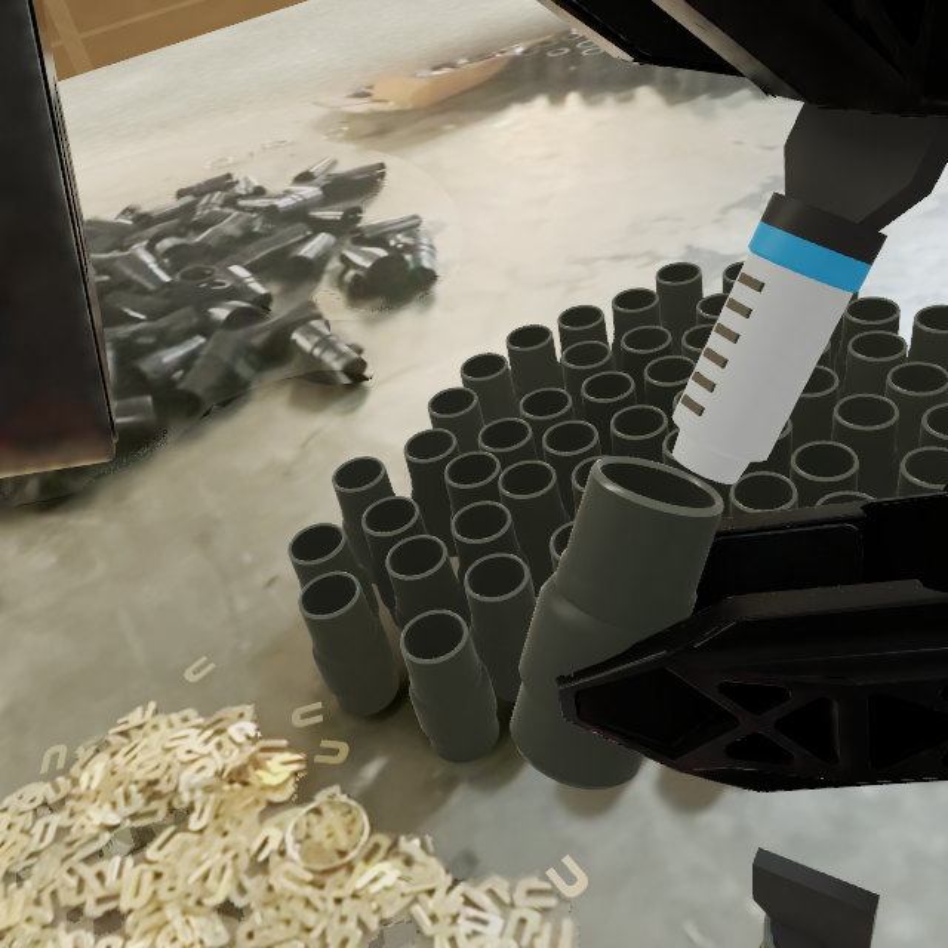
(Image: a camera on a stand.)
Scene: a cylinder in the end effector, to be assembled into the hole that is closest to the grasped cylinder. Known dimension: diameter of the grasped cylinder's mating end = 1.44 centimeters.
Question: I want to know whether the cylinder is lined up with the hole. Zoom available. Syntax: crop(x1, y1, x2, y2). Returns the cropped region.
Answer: crop(418, 180, 948, 710)
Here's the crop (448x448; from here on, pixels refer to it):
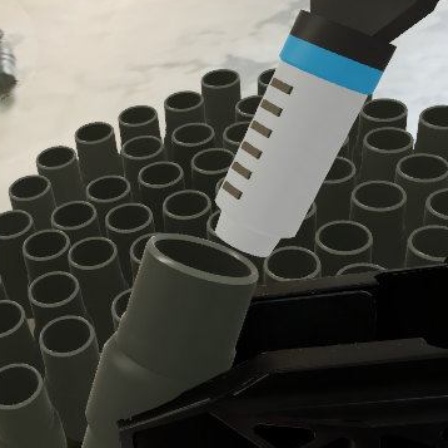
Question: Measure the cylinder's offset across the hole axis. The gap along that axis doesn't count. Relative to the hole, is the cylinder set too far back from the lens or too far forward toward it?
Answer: Too far forward toward the lens, 5.4 mm.
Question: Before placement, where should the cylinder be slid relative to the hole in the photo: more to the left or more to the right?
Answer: It should be slid more to the left.
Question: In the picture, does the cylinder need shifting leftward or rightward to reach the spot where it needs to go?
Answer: It needs shifting leftward.
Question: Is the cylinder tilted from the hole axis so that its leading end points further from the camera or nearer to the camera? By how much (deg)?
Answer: further, 1°
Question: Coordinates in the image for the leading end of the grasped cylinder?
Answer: [242, 242]
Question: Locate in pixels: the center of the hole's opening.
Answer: [203, 254]
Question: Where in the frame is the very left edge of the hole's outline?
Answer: [154, 239]
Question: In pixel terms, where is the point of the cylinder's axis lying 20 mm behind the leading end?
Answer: [295, 135]
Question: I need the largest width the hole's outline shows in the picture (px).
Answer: 103 px
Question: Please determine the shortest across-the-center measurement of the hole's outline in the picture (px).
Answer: 29 px
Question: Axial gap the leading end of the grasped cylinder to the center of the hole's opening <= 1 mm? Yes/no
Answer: no
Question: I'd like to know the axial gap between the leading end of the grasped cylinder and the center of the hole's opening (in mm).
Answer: 5.8 mm
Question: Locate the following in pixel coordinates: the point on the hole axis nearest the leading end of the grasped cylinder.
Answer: [212, 225]
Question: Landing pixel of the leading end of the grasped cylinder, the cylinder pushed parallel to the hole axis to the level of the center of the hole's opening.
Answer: [232, 273]
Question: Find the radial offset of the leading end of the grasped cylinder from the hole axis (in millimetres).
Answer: 7.9 mm
